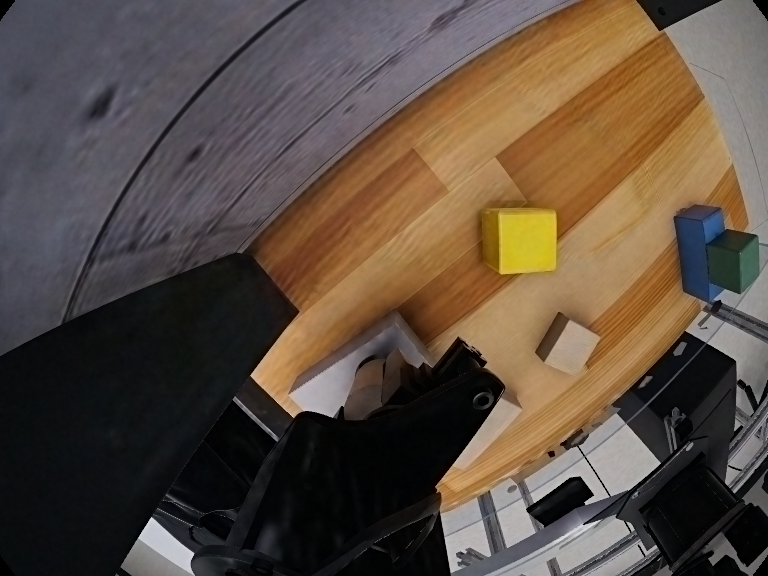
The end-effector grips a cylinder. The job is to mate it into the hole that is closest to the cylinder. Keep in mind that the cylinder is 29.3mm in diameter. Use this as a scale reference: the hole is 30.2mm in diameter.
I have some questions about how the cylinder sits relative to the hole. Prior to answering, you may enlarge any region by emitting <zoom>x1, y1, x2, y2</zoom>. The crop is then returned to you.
<zoom>330, 330, 430, 430</zoom>
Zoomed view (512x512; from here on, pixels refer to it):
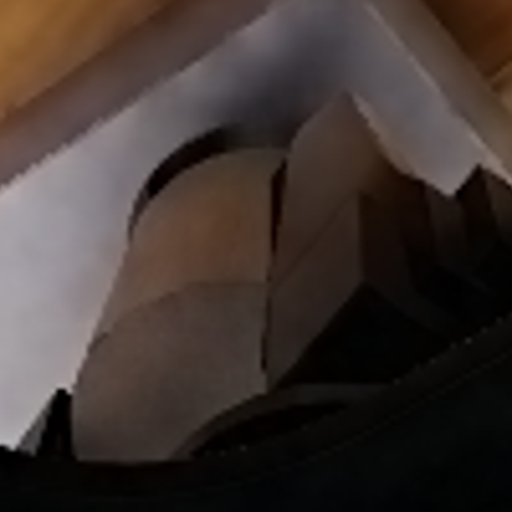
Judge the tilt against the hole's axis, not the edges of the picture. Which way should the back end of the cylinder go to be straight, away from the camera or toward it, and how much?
Away from the camera, 7 degrees.
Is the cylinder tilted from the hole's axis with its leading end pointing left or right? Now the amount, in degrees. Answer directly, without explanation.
3° right
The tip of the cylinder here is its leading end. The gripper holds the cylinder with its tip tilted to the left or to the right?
The tip is tilted to the right.
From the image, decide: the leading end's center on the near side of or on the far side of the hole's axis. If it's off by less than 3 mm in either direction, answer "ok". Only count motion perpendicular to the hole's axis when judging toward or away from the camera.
ok
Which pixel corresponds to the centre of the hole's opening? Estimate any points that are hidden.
[273, 249]
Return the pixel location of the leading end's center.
[271, 282]
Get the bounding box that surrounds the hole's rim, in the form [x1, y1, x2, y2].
[127, 120, 420, 367]
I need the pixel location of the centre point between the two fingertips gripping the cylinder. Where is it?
[270, 349]
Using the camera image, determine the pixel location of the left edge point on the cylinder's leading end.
[125, 270]
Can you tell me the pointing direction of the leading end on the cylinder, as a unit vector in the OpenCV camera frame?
[0.07, -0.14, 0.99]
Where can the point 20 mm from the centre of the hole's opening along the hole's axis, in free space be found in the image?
[268, 360]
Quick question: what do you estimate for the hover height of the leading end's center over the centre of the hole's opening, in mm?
5.7
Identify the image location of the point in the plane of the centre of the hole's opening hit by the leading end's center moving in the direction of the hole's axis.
[273, 253]
